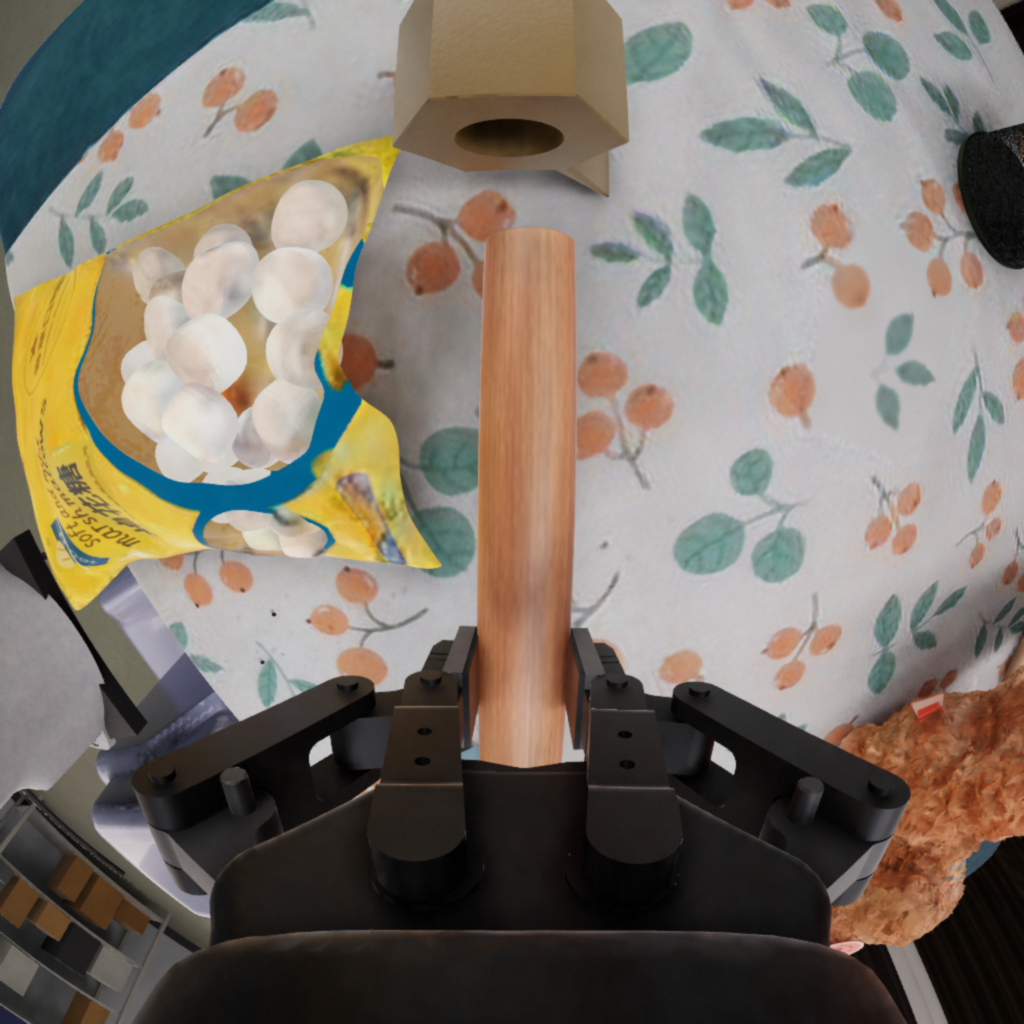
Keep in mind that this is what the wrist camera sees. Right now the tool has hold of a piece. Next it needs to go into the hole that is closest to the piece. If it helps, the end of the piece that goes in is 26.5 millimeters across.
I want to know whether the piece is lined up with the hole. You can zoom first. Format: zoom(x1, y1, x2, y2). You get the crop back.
zoom(170, 0, 750, 580)
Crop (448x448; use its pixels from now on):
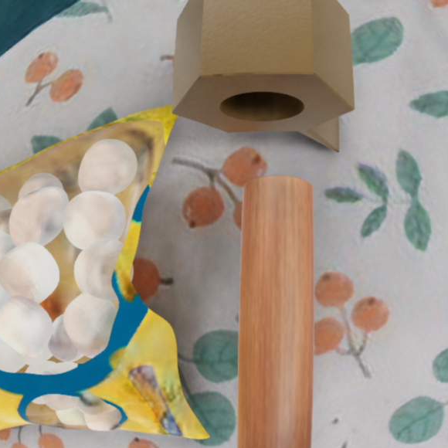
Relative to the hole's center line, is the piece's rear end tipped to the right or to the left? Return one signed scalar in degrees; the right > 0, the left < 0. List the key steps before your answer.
Leading end at (278, 188)
50 mm back along its center line: (277, 319)
If it were straight, that would be at (277, 317)
The difference has a component of 1.1 px to the left
At about 2.69 px/mm, that's 1.1 / 2.69 = 0.4 mm
Its rear end leans asin(0.4 / 50) = 0° that way
Answer: 0
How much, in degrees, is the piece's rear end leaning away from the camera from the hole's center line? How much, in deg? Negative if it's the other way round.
-12
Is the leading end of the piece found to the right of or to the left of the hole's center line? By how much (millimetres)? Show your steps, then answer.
Leading end at (278, 188), hole at (262, 107)
Gap along the axis ≈ 32.9 mm
Pushed straight in, it lands at (278, 110)
Its miss has a component of 16.2 px to the right
Scale that way ≈ 2.67 px/mm
Offset = 16.2 / 2.67 = 6.1 mm
Answer: right, 6.1 mm
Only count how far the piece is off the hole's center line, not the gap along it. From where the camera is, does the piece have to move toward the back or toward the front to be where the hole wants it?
front
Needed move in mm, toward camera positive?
2.5 mm
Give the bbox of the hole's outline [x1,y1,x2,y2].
[219, 91, 304, 121]
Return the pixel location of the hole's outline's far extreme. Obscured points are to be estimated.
(262, 121)
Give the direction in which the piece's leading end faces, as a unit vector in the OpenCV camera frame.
[0.01, -0.99, -0.14]
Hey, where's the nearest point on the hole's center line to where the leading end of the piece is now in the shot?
(261, 187)
